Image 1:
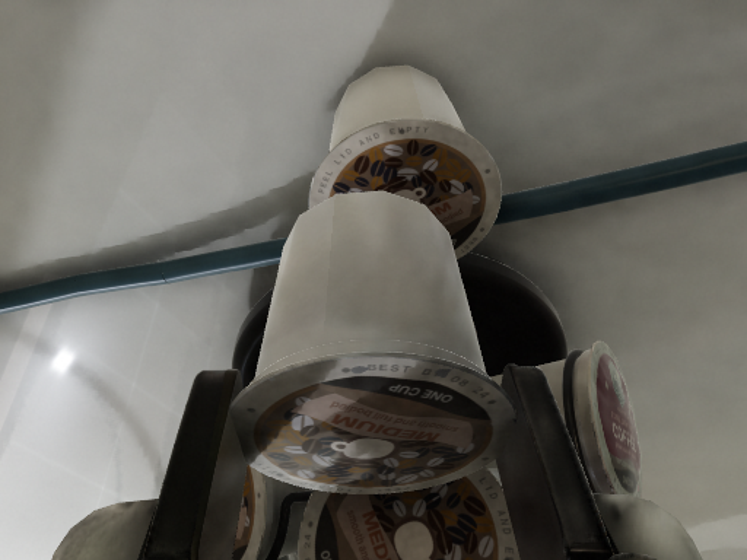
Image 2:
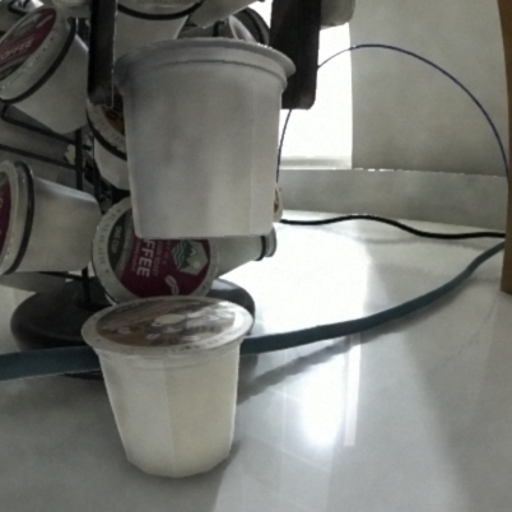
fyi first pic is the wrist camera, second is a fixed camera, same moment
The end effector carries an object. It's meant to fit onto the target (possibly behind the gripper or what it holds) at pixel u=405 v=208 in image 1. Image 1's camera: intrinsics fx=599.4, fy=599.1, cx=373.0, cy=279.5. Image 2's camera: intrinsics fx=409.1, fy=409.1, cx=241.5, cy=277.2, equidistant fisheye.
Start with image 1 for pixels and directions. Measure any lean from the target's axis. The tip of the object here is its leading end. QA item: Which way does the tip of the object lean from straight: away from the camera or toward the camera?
The tip leans 4° toward the camera.
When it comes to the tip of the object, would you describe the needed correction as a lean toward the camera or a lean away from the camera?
Away
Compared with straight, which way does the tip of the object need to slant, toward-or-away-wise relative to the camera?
Away from the camera
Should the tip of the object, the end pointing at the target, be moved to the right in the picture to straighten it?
No
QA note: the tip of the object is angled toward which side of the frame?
Right
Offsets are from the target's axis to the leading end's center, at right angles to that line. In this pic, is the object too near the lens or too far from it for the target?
Too near
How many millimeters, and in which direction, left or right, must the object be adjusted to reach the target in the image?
10.1 mm, right
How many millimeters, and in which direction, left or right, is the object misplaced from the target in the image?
10.1 mm, left
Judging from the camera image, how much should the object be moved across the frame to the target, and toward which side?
10.1 mm toward the right
